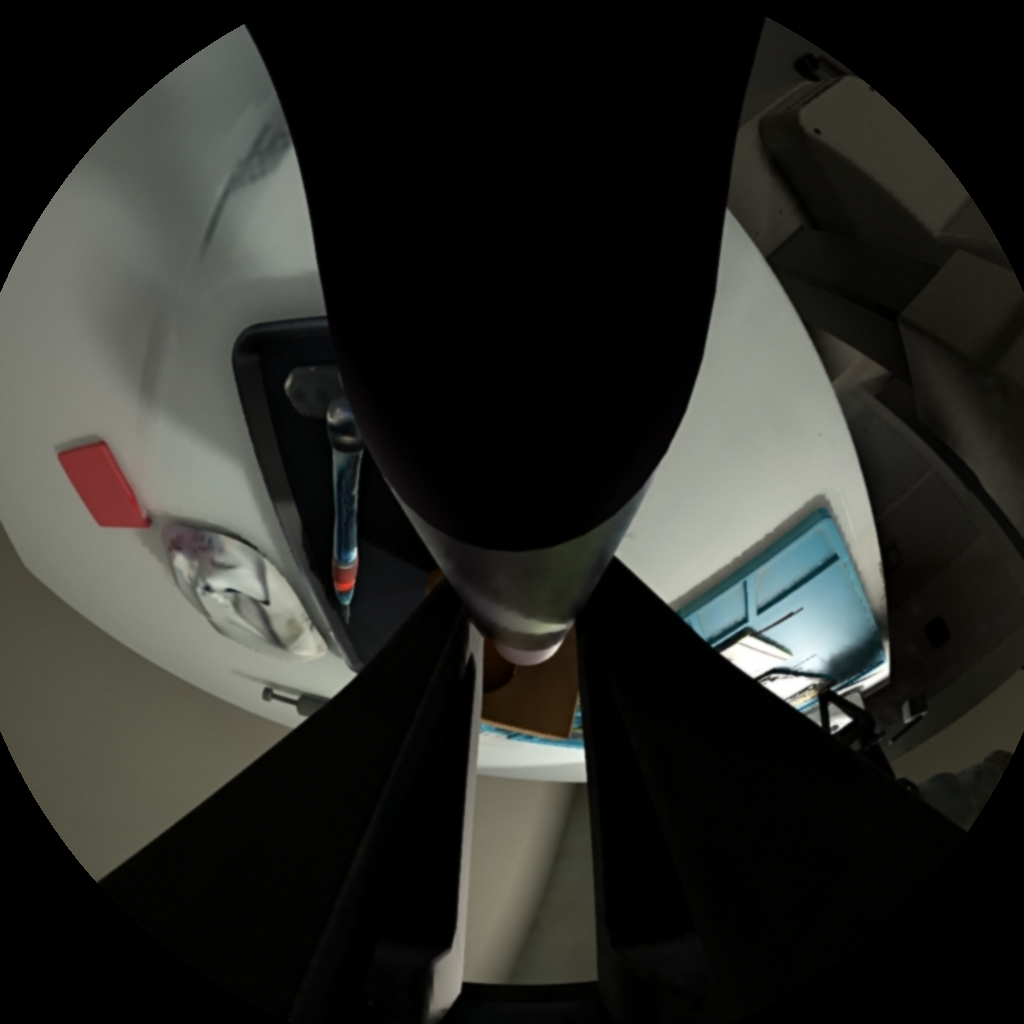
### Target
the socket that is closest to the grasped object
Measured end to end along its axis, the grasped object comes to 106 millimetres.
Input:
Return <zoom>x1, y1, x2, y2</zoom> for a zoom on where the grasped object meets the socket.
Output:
<zoom>350, 360, 680, 690</zoom>
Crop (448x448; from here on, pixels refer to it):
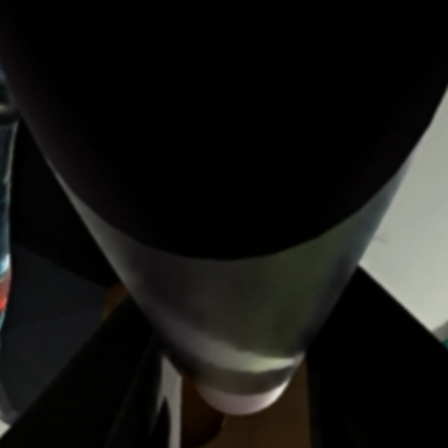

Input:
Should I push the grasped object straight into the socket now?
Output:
No. Tilt the grasped object's rear end 7° right and 7° toward the top of the picture, pivoting on its leading end. Move the grasped object 10.7 mm left and 3.2 mm toward the bottom of the picture. Then slide it straight in.

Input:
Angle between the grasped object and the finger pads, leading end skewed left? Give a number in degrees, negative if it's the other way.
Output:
0
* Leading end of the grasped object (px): [240, 364]
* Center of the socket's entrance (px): [176, 400]
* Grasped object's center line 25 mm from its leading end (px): [239, 331]
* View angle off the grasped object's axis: 10°
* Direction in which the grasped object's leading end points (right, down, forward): [0.04, 0.46, 0.89]

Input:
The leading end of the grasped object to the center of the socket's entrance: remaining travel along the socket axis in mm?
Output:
Unclear when looking along the axis: roughly 8 to 20 mm. A side view would settle it.
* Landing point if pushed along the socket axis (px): [230, 386]
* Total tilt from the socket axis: 10°
